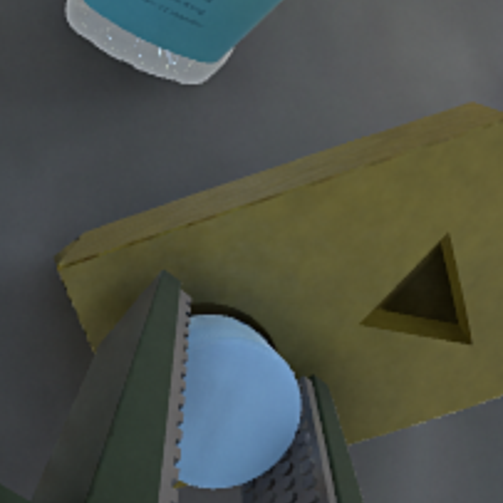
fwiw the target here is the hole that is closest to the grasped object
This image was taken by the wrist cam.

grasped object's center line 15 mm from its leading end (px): (220, 411)
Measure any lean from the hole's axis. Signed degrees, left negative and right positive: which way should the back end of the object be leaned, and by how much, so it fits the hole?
-14°
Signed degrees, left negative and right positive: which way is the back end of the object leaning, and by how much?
+14°
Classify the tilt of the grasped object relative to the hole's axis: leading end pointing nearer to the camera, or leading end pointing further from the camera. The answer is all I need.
further
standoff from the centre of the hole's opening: 7.4 mm
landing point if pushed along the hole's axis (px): (207, 369)
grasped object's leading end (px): (204, 386)
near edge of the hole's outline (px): (215, 303)
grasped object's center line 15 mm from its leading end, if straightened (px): (199, 424)
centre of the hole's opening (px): (207, 369)
